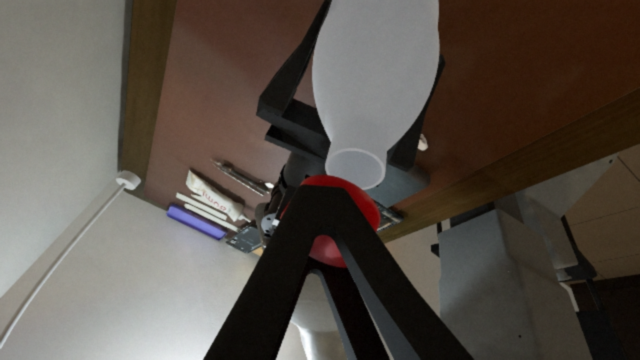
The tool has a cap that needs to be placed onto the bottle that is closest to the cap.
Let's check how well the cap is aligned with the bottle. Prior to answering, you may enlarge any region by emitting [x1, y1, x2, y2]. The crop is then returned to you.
[250, 90, 450, 290]
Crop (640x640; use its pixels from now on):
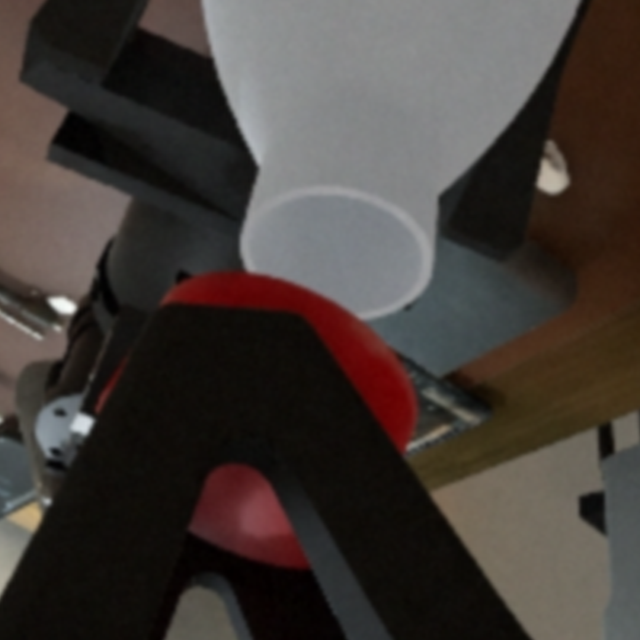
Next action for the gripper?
Tilt the cap's back end 12° right, pivoting on its leading end. Shift the cap 3.3 mm right and 2.0 mm farther from the camera. Then slide it straight on.
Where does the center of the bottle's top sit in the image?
(334, 259)
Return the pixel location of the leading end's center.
(281, 373)
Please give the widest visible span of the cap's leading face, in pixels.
282
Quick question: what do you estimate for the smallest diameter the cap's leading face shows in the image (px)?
160
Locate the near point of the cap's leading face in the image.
(298, 281)
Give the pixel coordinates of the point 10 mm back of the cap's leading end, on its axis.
(245, 443)
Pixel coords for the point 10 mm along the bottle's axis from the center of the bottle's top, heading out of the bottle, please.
(322, 319)
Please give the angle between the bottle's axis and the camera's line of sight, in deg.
47
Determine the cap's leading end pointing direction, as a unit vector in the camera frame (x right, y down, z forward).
[0.42, -0.67, 0.61]
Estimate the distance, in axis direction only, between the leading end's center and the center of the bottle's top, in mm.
20.3
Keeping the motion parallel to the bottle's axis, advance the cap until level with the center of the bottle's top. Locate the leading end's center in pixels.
(310, 243)
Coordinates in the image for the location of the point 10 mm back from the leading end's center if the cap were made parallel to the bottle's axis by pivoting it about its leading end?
(265, 449)
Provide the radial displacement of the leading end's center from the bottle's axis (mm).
3.9
